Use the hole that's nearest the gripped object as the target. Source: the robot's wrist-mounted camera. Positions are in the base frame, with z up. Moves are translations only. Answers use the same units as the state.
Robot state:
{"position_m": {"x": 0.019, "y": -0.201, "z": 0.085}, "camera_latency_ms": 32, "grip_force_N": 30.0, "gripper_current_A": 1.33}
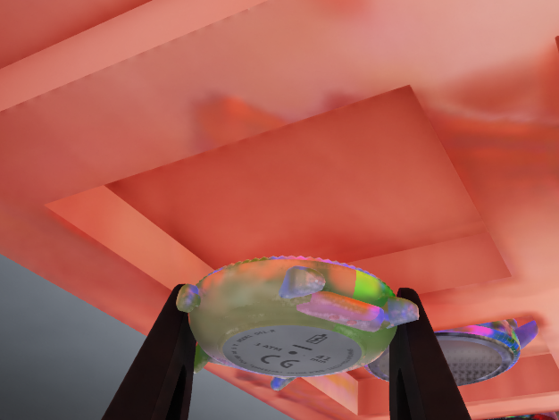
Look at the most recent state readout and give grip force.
30.0 N
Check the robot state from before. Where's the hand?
{"x": 0.019, "y": -0.201, "z": 0.085}
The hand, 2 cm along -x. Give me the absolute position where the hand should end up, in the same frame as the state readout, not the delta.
{"x": -0.001, "y": -0.201, "z": 0.085}
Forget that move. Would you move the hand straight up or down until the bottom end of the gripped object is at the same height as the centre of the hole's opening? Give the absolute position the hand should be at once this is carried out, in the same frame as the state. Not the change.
{"x": 0.019, "y": -0.201, "z": 0.082}
